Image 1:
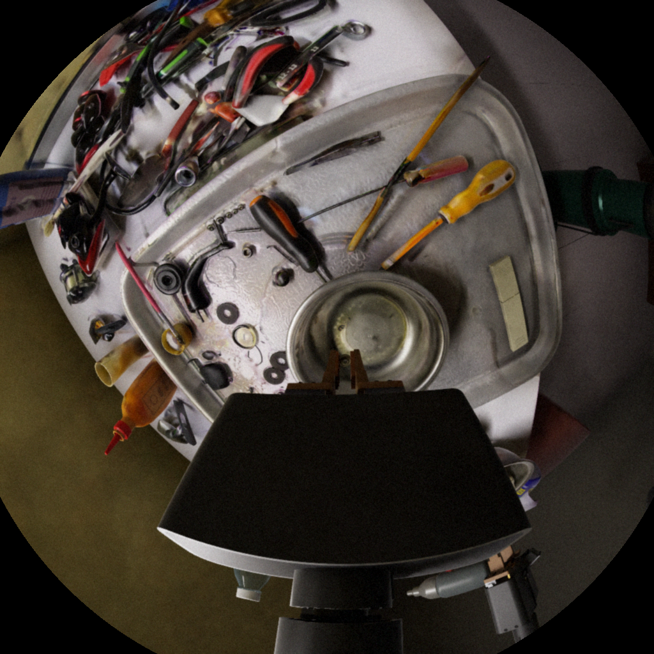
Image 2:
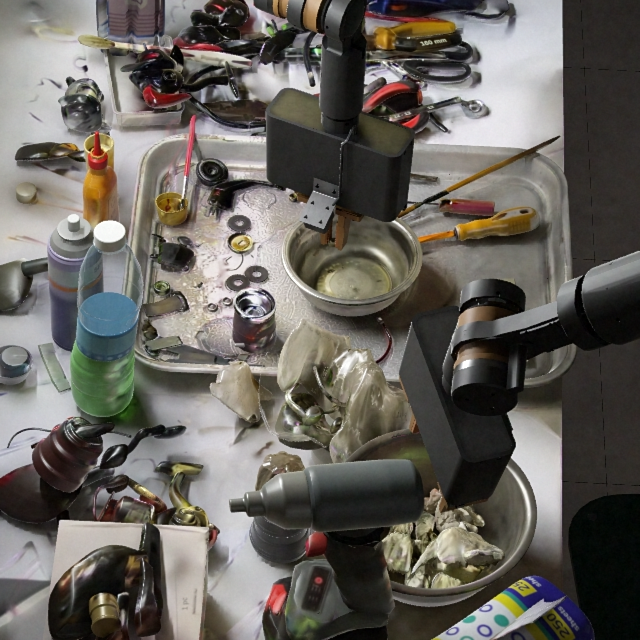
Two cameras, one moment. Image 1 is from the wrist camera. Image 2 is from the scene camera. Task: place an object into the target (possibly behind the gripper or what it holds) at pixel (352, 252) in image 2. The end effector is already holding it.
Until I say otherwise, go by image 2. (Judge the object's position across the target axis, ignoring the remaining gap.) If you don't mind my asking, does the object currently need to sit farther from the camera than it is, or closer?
closer
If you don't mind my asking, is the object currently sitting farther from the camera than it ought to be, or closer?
farther
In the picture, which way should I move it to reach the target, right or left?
right
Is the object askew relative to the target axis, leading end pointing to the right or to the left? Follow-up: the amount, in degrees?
Can't tell exactly from this view: somewhere between 15.0° left and 19.0° right. I'd look again from closer, or from another side.
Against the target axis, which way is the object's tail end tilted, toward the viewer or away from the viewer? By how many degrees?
Unclear from this view: somewhere between 19.0° toward and 14.0° away. A closer look or another angle would help.
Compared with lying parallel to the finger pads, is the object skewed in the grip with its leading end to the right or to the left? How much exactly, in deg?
Can't tell exactly from this view: probably between 20.0° left and 43.0° right. I'd look again from closer, or from another side.
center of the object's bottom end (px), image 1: [345, 359]
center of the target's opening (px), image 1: [370, 355]
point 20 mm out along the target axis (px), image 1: [373, 369]
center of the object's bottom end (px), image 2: [333, 243]
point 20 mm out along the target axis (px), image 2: [353, 238]
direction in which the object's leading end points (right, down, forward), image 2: [-0.04, 0.71, 0.70]
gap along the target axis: 3.0 mm
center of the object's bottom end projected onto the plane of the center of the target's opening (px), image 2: [332, 246]
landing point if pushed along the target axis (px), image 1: [345, 357]
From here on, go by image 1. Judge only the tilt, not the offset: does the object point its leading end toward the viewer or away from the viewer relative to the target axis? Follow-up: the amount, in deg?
Hard to tell from this view: probably between 12.0° toward and 22.0° away. I'd look again from closer, or from another side.
